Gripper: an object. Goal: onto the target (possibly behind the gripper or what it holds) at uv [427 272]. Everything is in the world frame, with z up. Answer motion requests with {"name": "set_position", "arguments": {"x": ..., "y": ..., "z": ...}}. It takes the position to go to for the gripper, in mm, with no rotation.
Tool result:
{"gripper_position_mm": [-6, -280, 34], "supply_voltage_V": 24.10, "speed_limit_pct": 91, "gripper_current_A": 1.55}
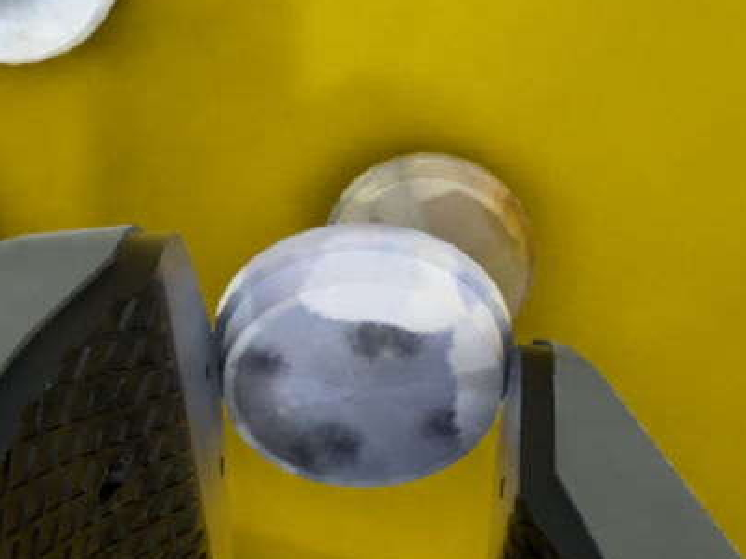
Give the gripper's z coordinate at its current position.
34
